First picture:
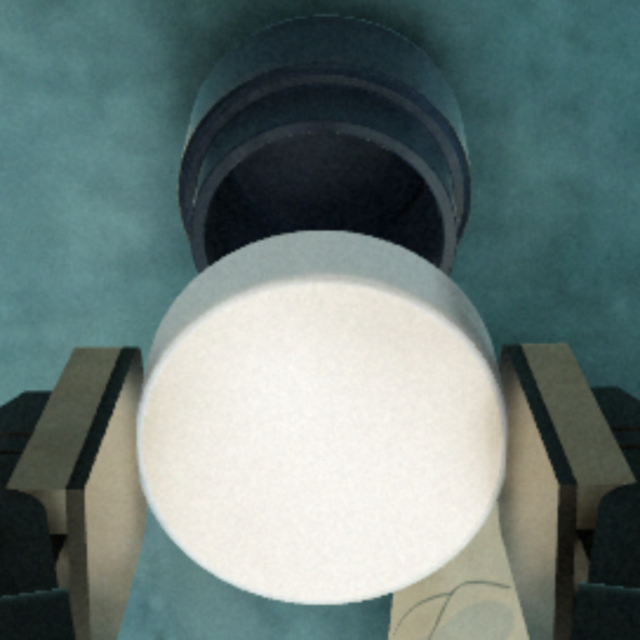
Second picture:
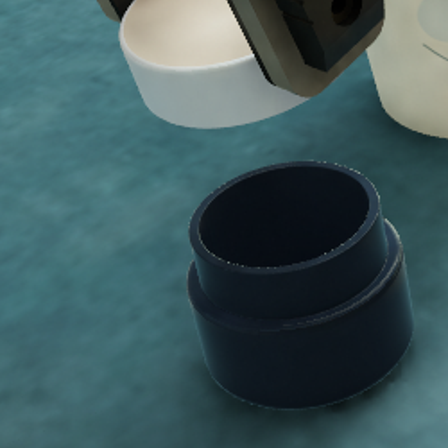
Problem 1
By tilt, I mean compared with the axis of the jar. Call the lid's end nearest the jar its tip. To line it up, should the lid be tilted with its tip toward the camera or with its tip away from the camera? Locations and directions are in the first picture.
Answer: Tilt it 8° with its tip toward the camera.

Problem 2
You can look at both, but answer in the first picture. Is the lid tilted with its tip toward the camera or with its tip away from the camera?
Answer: It's tilted 8° with its tip away from the camera.
